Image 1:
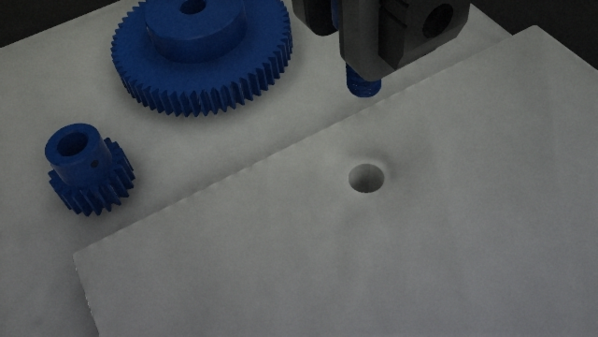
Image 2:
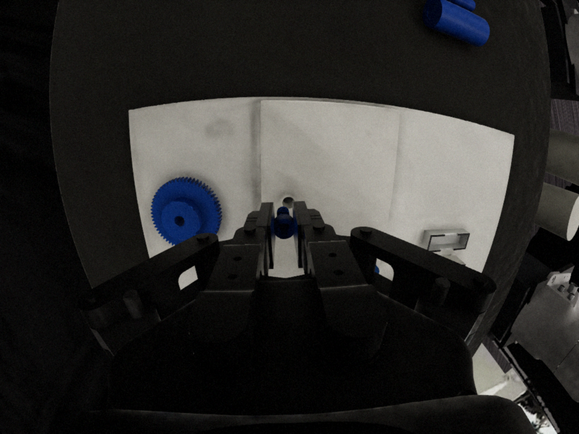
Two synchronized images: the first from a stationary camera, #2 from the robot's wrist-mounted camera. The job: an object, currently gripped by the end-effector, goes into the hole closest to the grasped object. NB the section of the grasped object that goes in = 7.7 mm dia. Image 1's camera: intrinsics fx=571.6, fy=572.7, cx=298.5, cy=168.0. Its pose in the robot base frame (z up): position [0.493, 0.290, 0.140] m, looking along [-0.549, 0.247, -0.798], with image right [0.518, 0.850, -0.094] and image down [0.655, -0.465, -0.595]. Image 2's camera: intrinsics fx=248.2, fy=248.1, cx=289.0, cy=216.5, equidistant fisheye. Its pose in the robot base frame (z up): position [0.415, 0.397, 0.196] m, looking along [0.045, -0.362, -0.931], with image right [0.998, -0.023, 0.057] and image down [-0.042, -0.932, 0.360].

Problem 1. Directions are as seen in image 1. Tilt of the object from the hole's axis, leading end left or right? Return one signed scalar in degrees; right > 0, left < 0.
+1

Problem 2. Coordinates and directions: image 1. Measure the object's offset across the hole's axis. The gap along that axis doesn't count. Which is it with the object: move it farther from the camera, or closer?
Move it closer to the camera, 5.8 mm.

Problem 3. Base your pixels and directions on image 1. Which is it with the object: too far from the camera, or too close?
Too far from the camera, 5.8 mm.

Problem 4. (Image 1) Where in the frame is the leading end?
x=364, y=85

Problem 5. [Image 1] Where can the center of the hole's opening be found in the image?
x=366, y=177

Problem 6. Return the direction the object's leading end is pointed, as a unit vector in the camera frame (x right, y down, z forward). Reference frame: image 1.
[0.10, 0.59, 0.80]

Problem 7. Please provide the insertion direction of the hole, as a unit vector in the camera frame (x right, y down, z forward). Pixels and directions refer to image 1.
[0.09, 0.60, 0.80]

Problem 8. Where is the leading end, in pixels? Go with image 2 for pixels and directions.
x=282, y=212

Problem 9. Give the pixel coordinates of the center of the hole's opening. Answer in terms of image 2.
x=288, y=202

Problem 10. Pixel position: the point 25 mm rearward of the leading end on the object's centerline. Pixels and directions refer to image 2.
x=284, y=228

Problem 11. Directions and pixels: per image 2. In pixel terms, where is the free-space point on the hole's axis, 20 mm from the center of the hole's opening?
x=290, y=212

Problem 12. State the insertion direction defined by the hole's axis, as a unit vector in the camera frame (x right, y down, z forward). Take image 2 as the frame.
[-0.06, -0.36, 0.93]

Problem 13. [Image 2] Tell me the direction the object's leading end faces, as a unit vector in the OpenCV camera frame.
[-0.05, -0.37, 0.93]

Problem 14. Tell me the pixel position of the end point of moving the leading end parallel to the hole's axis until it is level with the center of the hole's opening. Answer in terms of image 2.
x=281, y=199

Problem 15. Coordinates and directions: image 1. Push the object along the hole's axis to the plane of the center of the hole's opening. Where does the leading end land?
x=364, y=159
